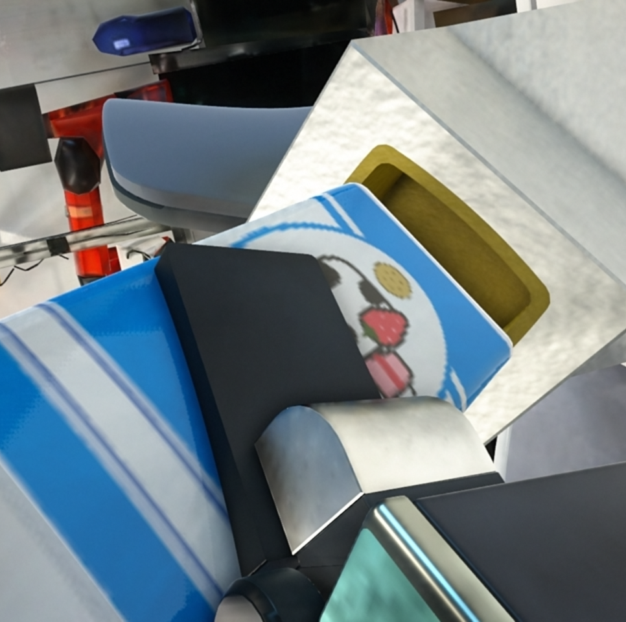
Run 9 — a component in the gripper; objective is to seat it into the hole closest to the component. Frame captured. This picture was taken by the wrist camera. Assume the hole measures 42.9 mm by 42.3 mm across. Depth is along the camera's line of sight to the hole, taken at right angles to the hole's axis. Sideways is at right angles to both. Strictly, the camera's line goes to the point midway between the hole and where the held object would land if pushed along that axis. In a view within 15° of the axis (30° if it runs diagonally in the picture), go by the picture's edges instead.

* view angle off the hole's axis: 34 degrees
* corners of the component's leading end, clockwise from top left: (358, 174), (523, 344), (390, 453), (258, 307)
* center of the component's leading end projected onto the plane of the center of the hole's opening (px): (425, 283)

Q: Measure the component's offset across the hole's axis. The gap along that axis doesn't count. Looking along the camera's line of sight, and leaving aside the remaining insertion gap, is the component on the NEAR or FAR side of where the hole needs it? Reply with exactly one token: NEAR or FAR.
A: NEAR

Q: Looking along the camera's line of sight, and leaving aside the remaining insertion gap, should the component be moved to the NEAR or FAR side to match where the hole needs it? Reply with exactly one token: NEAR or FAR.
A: FAR
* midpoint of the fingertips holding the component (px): (171, 357)

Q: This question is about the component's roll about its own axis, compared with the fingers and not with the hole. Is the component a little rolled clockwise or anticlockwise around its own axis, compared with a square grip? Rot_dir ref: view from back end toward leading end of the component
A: clockwise

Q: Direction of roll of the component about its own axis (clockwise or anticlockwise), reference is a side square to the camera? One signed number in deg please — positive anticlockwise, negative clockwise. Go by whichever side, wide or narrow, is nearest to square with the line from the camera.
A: 8

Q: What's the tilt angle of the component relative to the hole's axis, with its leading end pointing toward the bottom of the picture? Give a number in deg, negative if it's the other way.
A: 1

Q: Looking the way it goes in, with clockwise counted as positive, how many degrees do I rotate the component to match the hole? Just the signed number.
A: -2

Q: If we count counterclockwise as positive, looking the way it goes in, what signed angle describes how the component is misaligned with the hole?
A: -2°
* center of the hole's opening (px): (403, 290)
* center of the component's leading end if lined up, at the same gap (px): (351, 330)
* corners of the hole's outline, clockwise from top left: (383, 147), (547, 297), (420, 415), (289, 284)
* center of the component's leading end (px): (375, 323)
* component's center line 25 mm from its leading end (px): (296, 382)
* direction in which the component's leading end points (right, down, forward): [0.55, -0.35, 0.76]
